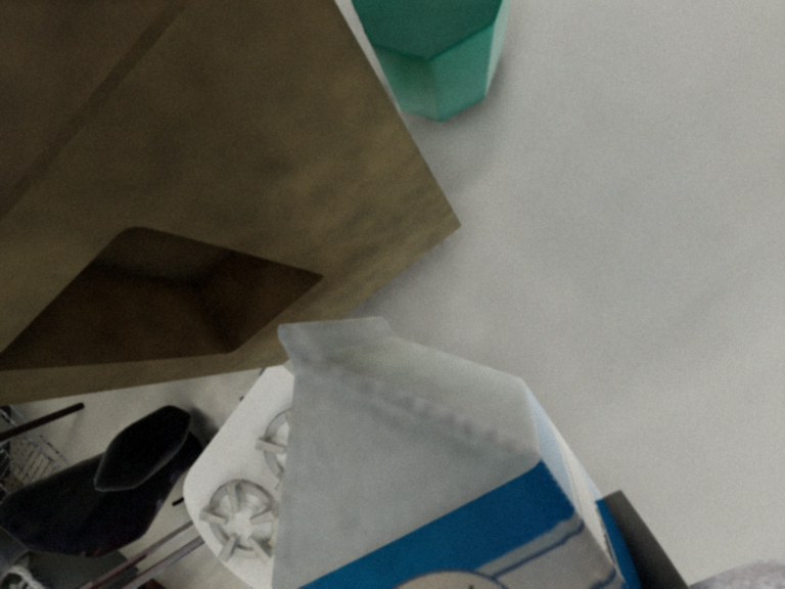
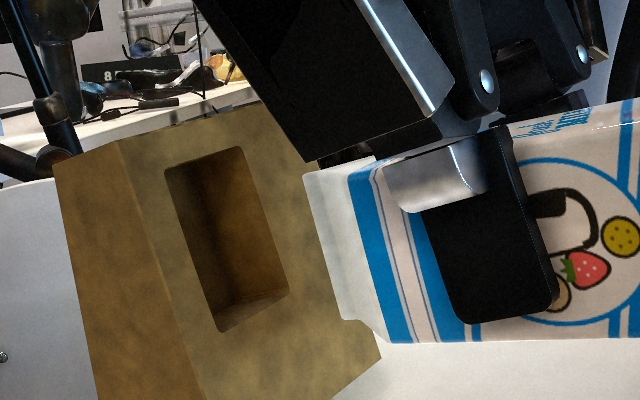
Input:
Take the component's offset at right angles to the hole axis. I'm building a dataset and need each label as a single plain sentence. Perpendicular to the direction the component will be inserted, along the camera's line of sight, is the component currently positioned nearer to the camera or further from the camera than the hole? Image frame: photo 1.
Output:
It is positioned further from the camera.

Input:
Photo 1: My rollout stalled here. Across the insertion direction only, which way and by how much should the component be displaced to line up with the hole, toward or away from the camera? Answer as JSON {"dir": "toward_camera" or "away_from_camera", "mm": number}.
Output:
{"dir": "toward_camera", "mm": 1}

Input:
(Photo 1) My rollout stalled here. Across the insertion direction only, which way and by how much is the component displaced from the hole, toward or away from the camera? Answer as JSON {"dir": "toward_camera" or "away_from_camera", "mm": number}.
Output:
{"dir": "away_from_camera", "mm": 1}

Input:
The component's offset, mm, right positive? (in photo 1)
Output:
21 mm

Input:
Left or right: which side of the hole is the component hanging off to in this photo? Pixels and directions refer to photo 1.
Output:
right

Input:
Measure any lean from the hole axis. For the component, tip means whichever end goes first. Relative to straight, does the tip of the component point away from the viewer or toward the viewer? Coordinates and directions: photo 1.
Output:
toward
